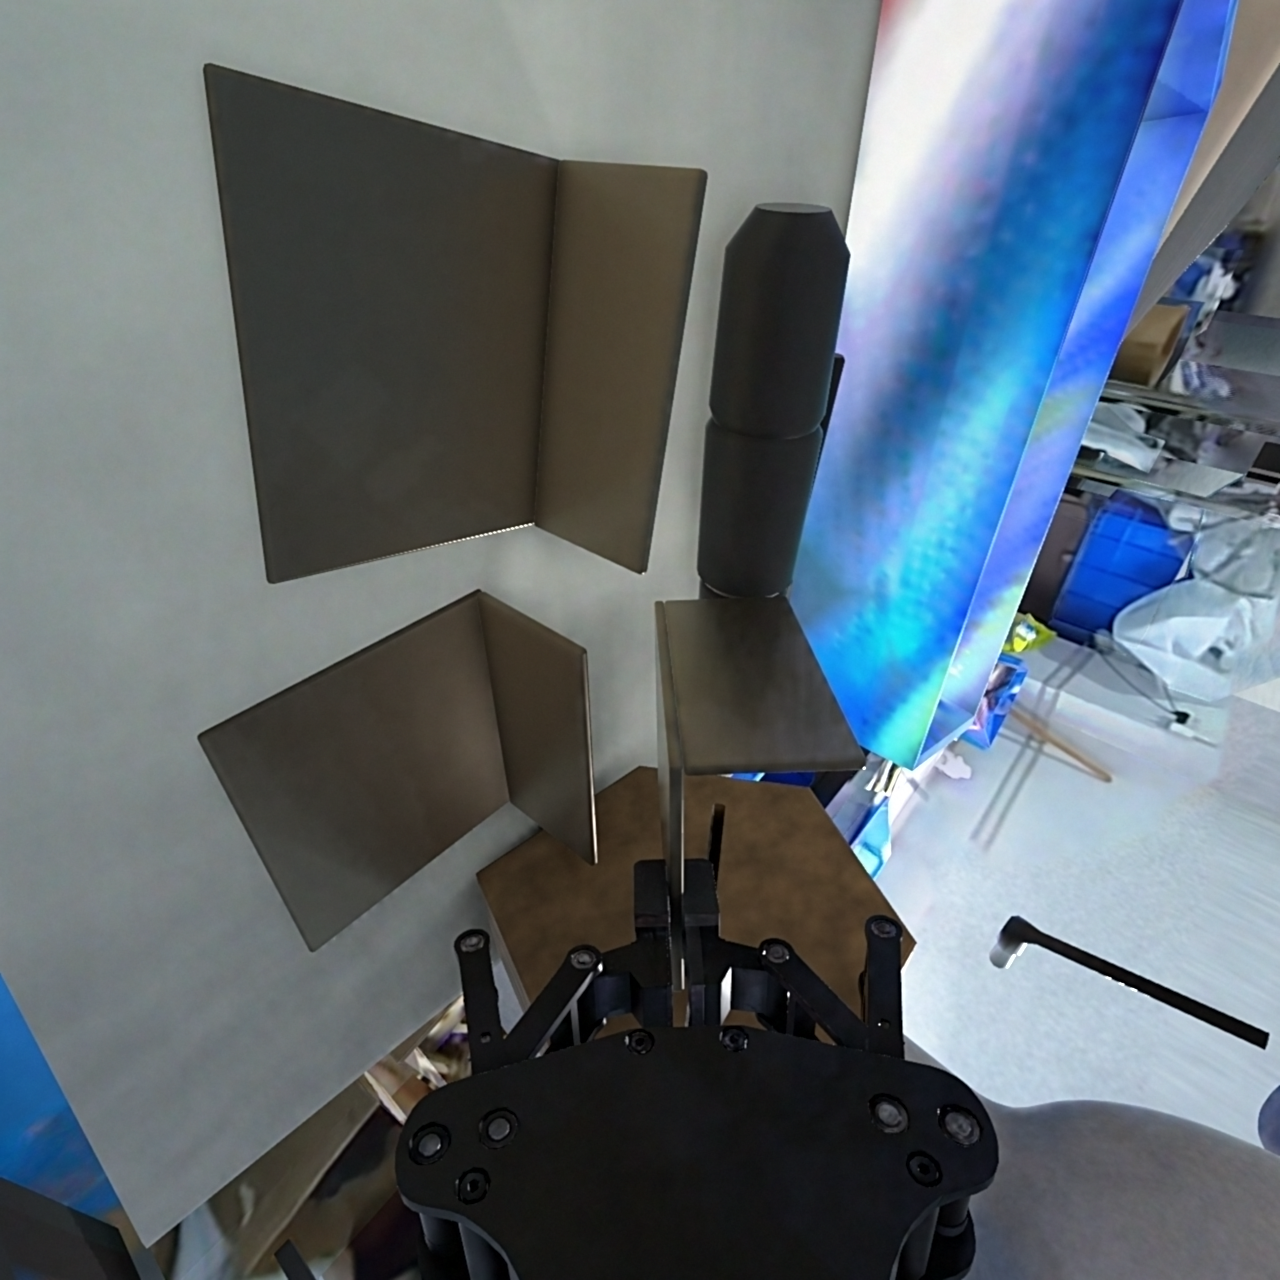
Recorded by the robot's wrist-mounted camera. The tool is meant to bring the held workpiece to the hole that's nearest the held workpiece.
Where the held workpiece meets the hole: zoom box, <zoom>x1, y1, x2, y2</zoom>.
<zoom>370, 560, 1090, 1280</zoom>
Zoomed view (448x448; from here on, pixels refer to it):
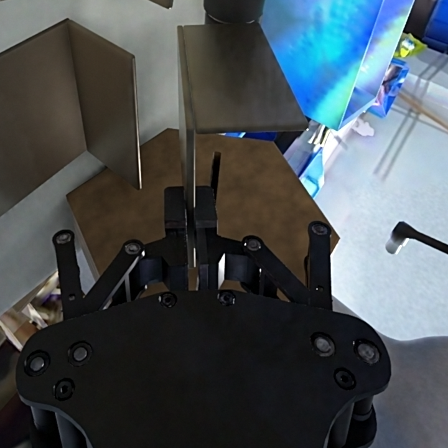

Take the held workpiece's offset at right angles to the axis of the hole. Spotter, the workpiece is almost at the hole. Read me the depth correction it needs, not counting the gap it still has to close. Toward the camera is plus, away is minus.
+1.5 mm

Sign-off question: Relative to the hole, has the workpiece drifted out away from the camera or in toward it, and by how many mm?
Out away from the camera, 1.5 mm

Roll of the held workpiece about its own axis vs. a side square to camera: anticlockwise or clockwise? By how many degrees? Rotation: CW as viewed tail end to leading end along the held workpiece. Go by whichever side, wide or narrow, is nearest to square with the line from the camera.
2.6° anticlockwise

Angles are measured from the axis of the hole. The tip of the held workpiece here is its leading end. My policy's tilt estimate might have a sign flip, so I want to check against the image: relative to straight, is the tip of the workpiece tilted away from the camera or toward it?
The tip is tilted toward the camera.

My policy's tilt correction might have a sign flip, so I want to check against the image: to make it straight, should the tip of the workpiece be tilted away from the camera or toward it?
The tip should be tilted away from the camera.

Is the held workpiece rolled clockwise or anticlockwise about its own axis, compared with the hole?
anticlockwise

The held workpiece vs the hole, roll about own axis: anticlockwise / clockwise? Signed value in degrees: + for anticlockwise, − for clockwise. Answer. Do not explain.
11.8

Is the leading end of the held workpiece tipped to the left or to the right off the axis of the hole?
right

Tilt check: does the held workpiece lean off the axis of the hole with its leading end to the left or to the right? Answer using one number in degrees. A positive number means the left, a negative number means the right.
-1.6
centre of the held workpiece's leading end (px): x=185, y=193
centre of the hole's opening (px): x=209, y=217
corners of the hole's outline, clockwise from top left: x=213, y=151, x=221, y=152, x=204, y=305, x=194, y=303
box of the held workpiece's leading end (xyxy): [179, 140, 195, 267]
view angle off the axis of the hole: 30.6°
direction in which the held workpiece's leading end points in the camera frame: [0.03, 0.88, 0.47]
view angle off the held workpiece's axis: 43.9°
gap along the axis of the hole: 16.6 mm
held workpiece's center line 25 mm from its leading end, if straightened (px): x=186, y=160
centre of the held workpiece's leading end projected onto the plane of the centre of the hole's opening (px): x=185, y=212
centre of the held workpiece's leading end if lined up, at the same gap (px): x=211, y=197
